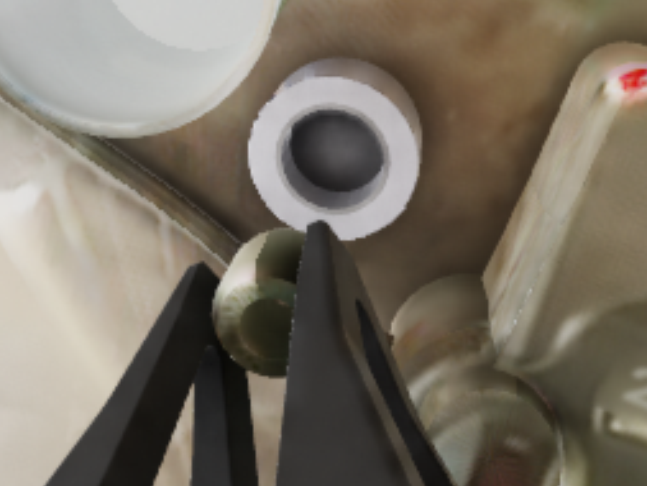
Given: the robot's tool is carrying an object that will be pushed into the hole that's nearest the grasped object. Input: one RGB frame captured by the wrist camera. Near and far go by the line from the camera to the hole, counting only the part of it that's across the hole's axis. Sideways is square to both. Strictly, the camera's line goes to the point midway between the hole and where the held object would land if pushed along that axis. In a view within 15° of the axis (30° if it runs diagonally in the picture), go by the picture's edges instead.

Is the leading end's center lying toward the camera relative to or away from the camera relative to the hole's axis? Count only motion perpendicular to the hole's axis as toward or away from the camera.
Away
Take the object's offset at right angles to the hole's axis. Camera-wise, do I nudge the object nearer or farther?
nearer
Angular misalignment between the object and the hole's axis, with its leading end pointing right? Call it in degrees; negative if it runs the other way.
-1
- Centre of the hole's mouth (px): [332, 159]
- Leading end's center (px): [289, 278]
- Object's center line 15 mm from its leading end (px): [273, 321]
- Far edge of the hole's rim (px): [314, 205]
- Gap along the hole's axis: 29.0 mm
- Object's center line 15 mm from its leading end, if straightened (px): [272, 321]
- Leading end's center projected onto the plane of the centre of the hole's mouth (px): [312, 217]
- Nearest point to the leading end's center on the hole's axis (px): [311, 211]
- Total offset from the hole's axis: 15.7 mm
